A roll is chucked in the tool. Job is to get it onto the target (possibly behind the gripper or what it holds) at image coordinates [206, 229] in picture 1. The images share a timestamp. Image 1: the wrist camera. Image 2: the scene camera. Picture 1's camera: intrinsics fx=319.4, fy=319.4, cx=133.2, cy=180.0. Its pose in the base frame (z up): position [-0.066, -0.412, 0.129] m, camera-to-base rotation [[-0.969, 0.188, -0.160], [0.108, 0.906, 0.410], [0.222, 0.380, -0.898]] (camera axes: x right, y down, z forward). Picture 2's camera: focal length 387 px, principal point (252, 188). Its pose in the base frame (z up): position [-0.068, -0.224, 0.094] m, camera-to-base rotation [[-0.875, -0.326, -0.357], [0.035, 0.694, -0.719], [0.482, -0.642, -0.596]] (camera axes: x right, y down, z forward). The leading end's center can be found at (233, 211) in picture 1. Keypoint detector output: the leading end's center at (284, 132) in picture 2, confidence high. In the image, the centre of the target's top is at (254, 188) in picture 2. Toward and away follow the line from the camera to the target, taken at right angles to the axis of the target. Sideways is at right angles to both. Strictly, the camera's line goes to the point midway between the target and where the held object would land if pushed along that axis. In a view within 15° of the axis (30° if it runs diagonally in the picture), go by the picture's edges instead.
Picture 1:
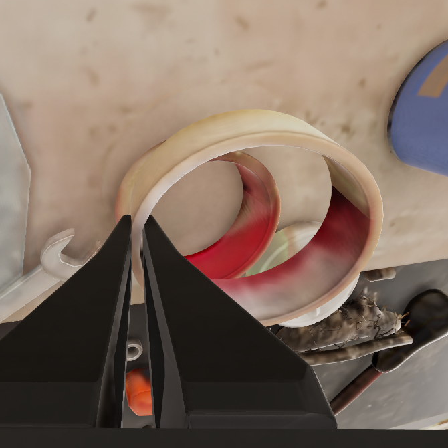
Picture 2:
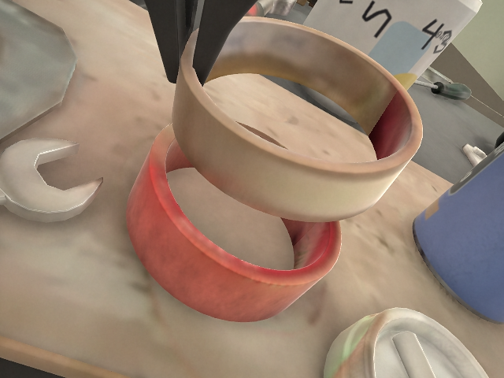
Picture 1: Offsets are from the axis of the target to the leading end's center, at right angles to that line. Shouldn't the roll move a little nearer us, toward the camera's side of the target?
No

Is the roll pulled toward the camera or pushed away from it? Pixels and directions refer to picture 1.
pulled

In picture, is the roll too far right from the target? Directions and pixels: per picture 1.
Yes

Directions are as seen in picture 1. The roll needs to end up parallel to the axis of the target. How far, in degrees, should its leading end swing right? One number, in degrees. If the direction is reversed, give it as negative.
-14

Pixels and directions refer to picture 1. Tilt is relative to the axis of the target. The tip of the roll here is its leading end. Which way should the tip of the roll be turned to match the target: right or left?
Left
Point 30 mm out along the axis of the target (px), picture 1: (239, 269)
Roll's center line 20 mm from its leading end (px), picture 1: (249, 243)
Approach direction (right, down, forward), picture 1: [-0.22, -0.38, 0.90]
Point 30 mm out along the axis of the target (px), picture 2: (300, 127)
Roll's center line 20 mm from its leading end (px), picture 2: (303, 88)
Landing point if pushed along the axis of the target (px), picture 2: (263, 161)
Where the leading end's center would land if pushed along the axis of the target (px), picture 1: (215, 194)
